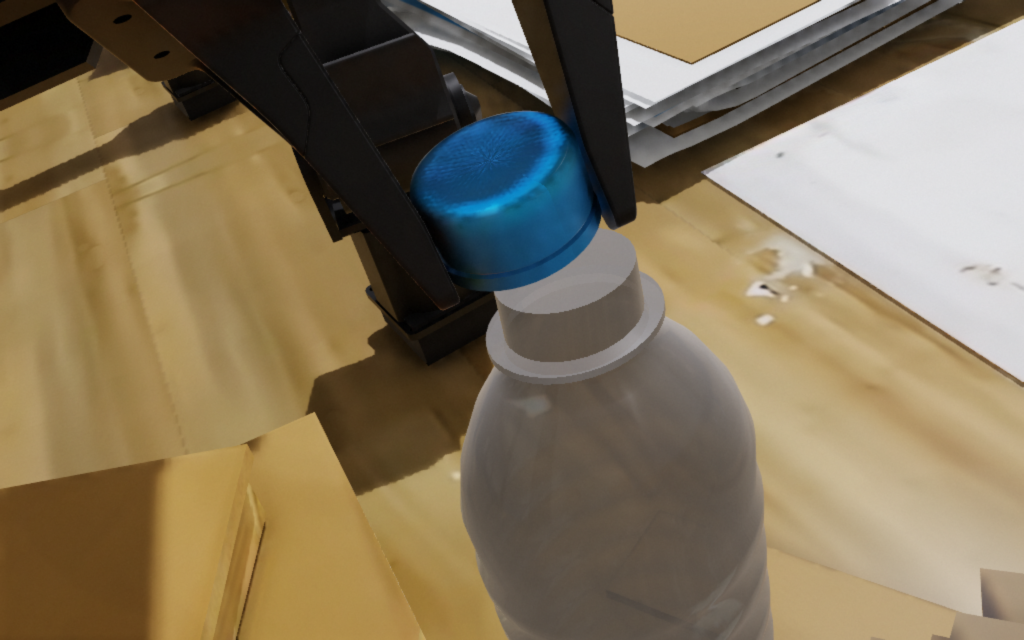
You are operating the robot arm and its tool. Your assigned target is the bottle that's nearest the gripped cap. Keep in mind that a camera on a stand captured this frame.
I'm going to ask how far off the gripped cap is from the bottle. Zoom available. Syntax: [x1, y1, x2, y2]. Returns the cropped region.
[310, 100, 730, 520]
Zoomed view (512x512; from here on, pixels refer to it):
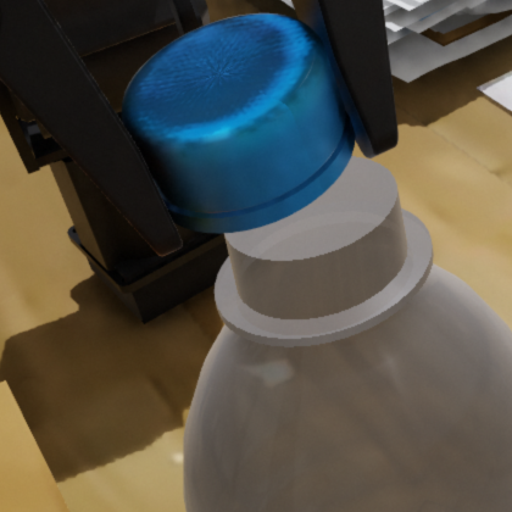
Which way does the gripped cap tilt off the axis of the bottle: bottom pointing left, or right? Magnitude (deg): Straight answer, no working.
Right, 4 degrees
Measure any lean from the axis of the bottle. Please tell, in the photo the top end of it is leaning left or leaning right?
left
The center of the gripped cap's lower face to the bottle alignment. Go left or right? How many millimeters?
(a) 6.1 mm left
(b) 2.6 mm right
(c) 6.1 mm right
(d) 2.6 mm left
c
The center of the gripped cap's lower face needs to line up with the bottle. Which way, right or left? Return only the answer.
Right
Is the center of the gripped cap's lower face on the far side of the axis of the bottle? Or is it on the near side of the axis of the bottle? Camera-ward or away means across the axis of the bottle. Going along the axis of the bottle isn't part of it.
Far side
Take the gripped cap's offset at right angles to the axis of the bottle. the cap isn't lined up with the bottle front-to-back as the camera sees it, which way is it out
back, away from the camera
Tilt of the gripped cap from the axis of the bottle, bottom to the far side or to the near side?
Far side
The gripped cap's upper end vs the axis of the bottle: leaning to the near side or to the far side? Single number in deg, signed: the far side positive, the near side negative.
-6
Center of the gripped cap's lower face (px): (252, 159)
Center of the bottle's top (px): (309, 205)
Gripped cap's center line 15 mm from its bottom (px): (220, 81)
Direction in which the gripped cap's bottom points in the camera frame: [0.31, 0.69, 0.65]
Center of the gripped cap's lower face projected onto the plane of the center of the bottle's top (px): (259, 181)
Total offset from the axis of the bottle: 12.0 mm
